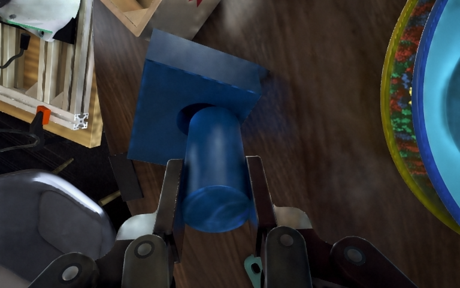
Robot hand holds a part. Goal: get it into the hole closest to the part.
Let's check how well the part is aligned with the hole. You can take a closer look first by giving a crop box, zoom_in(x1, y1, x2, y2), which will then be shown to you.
zoom_in(120, 80, 320, 280)
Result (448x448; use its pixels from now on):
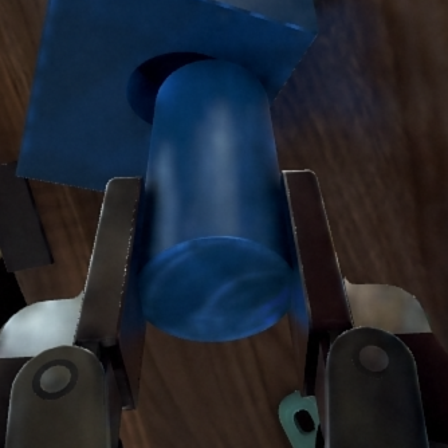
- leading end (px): (212, 108)
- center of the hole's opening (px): (185, 95)
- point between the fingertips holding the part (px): (214, 207)
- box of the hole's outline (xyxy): [126, 52, 243, 132]
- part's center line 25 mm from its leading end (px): (213, 170)
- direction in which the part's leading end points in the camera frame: [-0.06, -0.61, 0.79]
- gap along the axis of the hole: 4.1 mm
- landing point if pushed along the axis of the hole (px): (212, 96)
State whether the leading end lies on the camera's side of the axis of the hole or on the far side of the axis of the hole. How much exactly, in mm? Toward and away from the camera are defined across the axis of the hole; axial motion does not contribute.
0.3 mm to the far side
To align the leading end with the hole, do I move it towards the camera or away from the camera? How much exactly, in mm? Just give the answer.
0.3 mm towards
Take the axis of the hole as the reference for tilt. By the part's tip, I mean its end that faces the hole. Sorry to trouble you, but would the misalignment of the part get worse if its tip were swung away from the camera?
Yes
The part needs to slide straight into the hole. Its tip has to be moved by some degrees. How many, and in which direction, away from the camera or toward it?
14 degrees, toward the camera.
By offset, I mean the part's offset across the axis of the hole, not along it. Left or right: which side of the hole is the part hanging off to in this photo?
right
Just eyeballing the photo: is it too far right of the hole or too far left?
It's too far right.
